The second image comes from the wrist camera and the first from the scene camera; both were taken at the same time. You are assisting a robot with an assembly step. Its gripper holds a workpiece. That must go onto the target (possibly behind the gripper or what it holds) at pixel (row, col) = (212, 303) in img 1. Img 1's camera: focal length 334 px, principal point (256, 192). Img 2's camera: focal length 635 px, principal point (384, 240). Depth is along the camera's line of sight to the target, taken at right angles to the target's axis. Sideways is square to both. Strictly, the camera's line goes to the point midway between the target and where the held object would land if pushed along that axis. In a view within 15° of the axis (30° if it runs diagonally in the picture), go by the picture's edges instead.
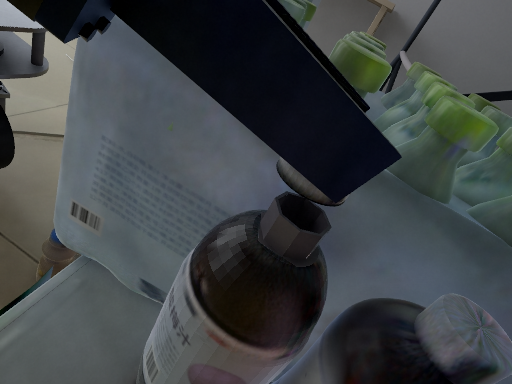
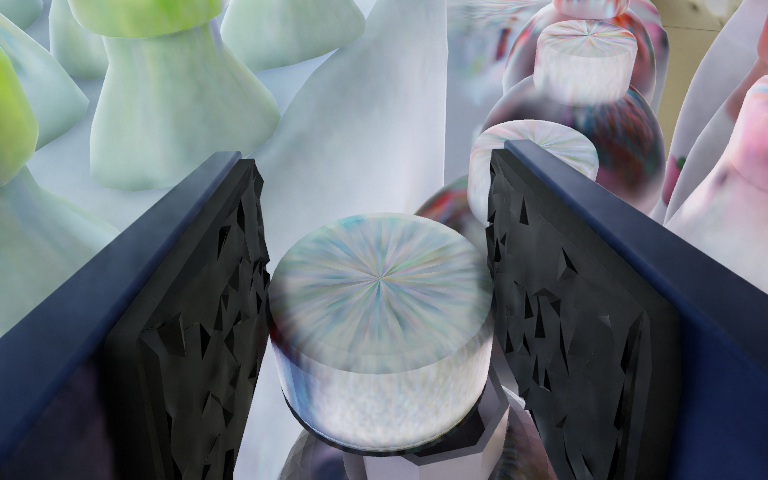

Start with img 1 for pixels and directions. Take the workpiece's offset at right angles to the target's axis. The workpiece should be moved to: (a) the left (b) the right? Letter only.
b
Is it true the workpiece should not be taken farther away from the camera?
Yes
